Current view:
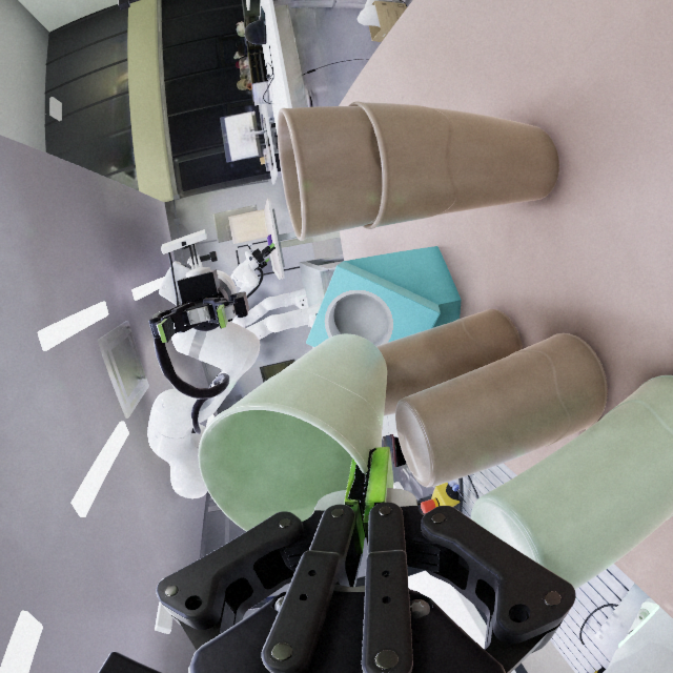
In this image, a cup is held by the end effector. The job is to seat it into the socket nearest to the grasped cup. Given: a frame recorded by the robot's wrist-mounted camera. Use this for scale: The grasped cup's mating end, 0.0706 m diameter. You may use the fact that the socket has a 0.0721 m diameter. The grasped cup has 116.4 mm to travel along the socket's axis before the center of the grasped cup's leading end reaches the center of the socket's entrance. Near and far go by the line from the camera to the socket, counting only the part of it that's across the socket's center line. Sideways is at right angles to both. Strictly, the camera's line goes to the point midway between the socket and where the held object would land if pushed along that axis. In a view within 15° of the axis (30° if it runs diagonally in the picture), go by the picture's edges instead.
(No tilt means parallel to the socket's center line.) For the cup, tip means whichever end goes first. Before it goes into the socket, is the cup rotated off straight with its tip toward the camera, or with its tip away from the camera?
It's rotated with its tip away from the camera.
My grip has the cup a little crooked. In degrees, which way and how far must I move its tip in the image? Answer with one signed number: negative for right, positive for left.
2°
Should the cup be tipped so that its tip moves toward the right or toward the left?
Its tip should move toward the left.
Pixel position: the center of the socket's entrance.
(358, 323)
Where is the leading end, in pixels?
(348, 370)
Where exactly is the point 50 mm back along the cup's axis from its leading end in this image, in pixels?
(335, 394)
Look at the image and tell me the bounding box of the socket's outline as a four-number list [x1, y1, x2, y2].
[328, 293, 389, 352]
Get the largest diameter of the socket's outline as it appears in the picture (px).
62 px
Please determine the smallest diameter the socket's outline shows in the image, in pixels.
58 px
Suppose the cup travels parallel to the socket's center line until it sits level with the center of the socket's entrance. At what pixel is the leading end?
(366, 328)
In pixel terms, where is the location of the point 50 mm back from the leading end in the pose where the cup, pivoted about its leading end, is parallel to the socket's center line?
(336, 398)
